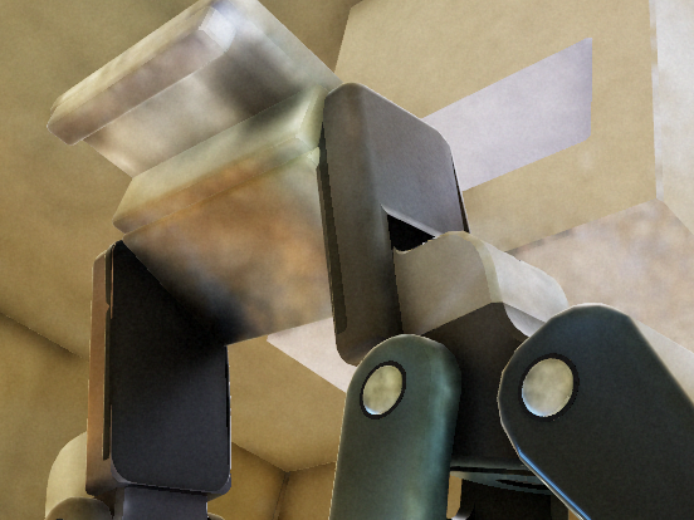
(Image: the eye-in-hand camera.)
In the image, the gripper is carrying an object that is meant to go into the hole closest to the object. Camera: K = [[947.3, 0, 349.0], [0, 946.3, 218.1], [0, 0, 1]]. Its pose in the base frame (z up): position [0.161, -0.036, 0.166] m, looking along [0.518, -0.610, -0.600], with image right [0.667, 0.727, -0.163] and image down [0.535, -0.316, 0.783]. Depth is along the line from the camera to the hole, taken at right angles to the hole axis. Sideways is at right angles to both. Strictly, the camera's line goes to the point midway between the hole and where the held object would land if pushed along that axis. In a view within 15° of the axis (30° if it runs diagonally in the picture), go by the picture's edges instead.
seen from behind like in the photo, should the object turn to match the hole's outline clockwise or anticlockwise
anticlockwise

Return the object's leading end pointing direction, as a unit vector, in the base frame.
[1.00, 0.01, 0.05]

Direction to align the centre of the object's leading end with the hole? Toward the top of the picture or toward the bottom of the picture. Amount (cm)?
2.87 cm up

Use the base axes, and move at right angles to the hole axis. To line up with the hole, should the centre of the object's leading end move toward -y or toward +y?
+y

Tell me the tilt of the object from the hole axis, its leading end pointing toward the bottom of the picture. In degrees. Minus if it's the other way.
1

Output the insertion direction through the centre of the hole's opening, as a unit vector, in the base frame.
[1.00, 0.00, 0.00]

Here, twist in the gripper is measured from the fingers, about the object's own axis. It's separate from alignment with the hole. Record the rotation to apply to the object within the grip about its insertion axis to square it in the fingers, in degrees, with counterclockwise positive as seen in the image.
+13°

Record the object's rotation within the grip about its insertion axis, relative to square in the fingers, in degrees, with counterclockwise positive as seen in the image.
-13°

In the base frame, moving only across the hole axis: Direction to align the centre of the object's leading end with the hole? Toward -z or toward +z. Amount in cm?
2.25 cm -z

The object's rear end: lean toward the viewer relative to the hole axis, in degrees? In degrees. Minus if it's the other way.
-3

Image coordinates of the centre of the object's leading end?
[329, 272]

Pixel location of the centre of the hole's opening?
[466, 141]

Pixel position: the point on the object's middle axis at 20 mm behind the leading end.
[232, 194]

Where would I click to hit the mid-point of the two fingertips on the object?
[262, 188]

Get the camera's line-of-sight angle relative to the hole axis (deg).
57

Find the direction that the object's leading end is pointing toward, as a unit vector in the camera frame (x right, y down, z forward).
[0.67, 0.57, 0.48]

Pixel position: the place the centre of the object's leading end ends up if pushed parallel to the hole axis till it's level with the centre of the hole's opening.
[357, 292]
